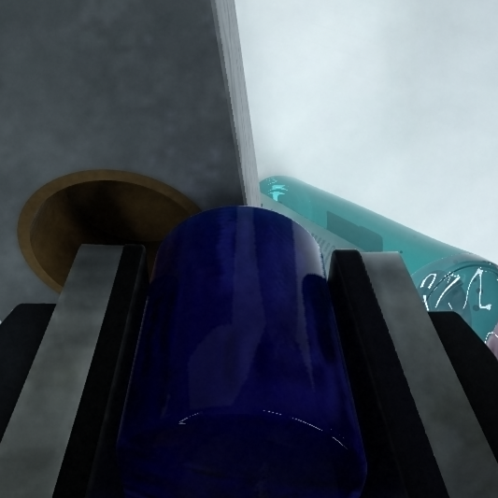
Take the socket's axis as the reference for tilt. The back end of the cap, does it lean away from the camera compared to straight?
No
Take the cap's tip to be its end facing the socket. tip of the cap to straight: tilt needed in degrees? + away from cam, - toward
-2°
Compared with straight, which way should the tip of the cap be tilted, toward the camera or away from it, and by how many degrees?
Toward the camera, 2°
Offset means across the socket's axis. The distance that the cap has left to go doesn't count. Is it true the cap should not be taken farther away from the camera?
No
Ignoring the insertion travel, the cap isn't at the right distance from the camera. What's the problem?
It's too close to the camera.
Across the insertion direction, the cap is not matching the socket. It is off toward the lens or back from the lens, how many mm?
Toward the lens, 7.3 mm.
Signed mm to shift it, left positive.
16.9 mm
